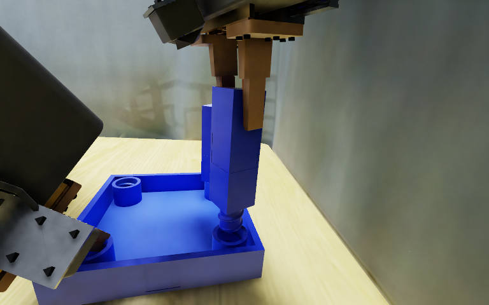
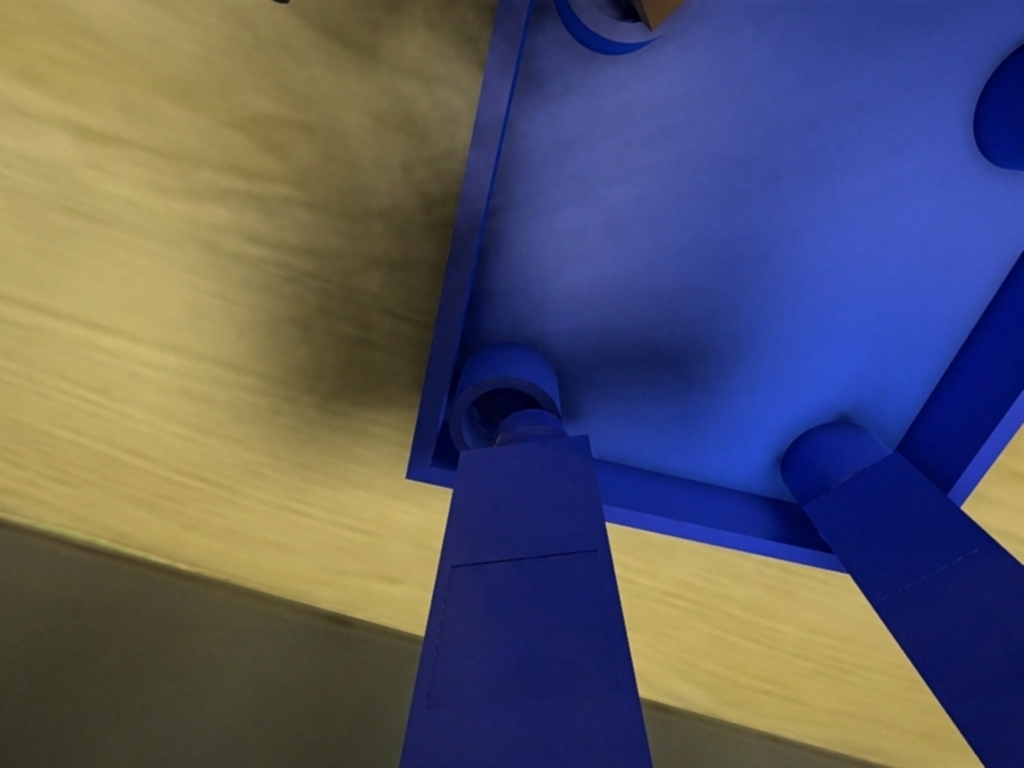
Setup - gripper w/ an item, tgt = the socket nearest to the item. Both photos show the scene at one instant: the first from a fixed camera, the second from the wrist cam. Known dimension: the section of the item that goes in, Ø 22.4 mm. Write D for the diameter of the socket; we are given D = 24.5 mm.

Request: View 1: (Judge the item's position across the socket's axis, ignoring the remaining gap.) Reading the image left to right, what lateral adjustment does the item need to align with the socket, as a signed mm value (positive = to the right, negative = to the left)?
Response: +0.8 mm
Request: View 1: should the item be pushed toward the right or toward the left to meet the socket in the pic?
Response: toward the right
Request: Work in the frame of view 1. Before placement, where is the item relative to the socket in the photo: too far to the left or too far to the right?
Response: It's too far to the left.
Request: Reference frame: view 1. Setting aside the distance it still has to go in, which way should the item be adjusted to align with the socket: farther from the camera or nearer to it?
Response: Nearer
